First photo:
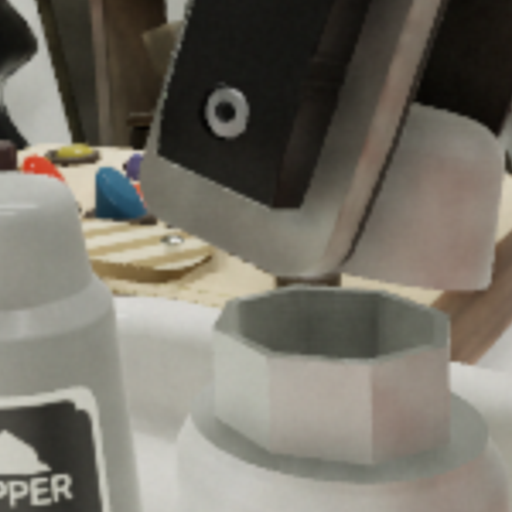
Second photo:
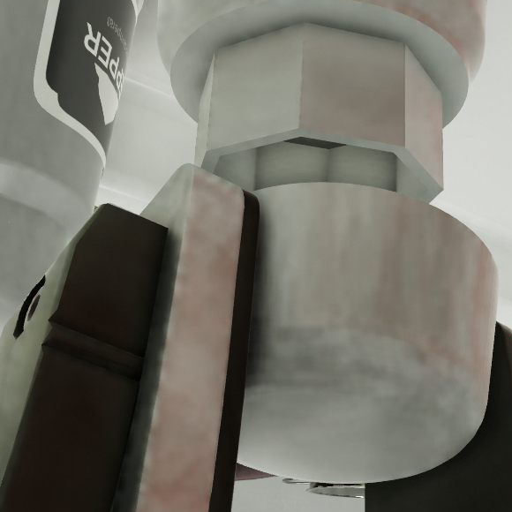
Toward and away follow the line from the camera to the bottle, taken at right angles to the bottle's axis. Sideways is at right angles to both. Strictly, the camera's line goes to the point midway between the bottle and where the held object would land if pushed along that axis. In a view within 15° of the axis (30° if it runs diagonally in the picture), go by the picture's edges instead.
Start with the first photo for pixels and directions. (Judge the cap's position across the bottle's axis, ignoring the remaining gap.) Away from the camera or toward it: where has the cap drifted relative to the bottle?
Toward it
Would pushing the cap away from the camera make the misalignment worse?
No
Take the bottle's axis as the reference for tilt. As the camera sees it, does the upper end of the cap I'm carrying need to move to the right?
No
